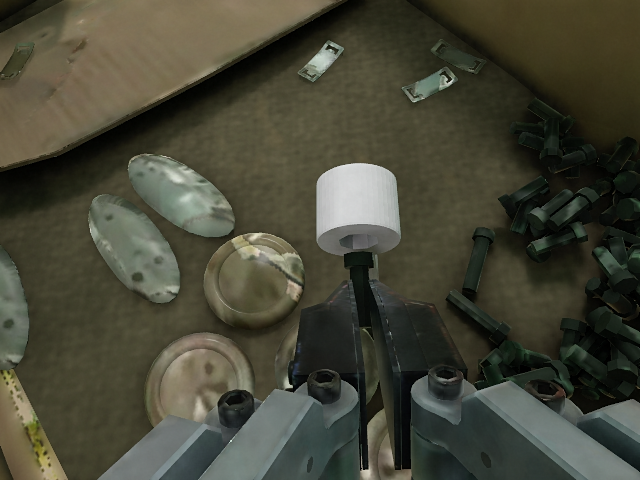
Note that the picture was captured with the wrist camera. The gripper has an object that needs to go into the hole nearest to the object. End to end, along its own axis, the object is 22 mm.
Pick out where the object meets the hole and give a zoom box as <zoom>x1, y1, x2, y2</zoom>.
<zoom>280, 210, 430, 360</zoom>
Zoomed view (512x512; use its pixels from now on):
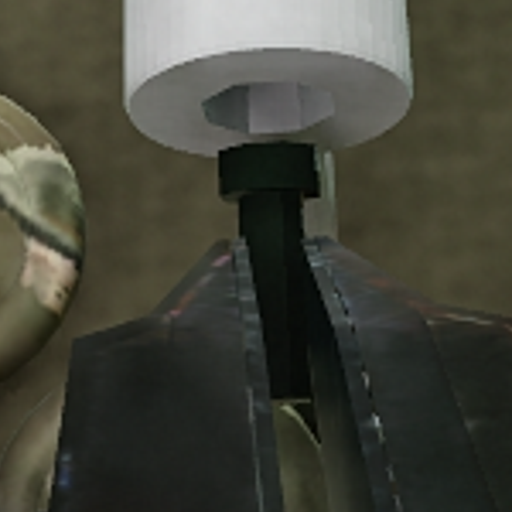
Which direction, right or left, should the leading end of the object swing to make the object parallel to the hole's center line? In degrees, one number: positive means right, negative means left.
1
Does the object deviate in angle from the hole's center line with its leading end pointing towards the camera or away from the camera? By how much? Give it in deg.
10° towards
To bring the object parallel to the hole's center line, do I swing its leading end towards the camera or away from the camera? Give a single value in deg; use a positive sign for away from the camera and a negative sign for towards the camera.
10
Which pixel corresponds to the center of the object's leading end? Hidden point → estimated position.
(268, 151)
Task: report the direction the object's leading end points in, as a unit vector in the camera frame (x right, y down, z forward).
[-0.03, -0.97, 0.23]
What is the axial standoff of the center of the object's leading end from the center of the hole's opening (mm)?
3.0
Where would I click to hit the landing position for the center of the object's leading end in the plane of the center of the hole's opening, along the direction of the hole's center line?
(266, 119)
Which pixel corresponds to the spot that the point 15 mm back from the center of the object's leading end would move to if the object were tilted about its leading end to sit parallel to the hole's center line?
(274, 317)
